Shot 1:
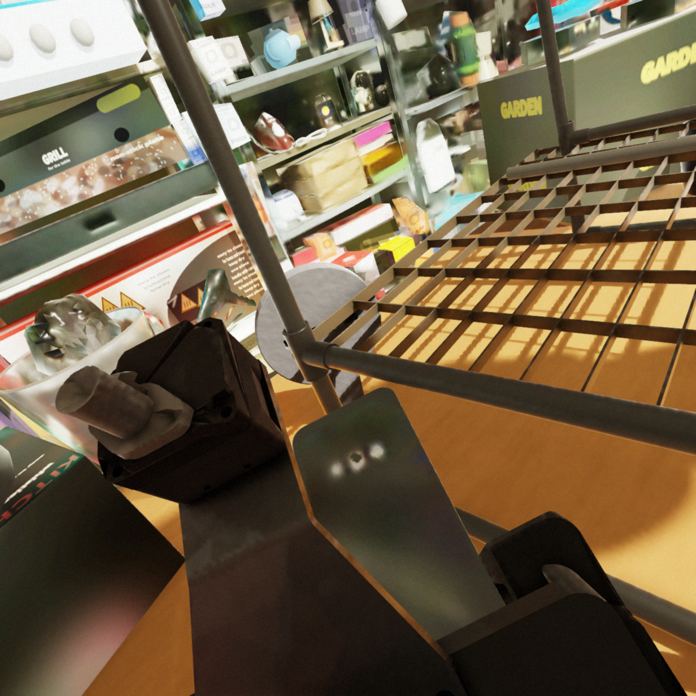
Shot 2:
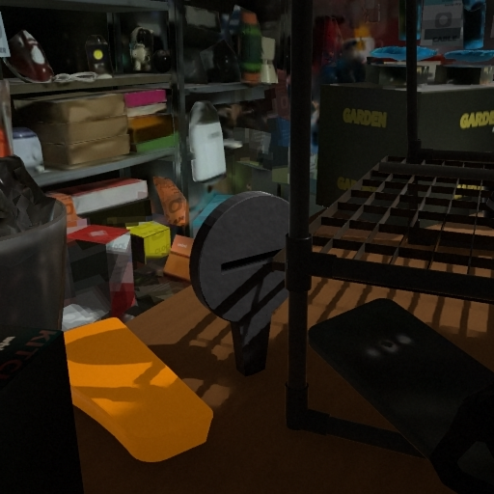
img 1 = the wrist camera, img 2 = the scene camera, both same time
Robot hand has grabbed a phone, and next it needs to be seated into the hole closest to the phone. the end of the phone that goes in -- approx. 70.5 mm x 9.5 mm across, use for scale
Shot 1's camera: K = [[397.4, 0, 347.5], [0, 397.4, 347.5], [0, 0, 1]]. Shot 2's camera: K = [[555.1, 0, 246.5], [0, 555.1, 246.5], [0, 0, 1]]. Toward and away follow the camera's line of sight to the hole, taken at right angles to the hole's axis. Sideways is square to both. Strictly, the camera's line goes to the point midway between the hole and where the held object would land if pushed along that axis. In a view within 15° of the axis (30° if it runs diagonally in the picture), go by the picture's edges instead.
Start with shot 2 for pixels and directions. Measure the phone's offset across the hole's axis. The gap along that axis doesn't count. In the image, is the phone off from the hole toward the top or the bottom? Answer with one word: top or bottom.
bottom
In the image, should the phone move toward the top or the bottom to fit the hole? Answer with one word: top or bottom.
top
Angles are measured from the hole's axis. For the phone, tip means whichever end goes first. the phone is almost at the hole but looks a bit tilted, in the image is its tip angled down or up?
its tip is angled up.
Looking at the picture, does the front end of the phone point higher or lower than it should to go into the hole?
higher
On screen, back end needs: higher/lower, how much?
Higher, 9.7°
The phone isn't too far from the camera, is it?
No, it isn't.
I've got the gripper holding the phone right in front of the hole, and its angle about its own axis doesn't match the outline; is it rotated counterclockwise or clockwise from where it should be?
It's rotated 7.7° counterclockwise from where it should be.
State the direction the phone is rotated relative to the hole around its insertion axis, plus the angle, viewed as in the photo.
counterclockwise, 7.7°
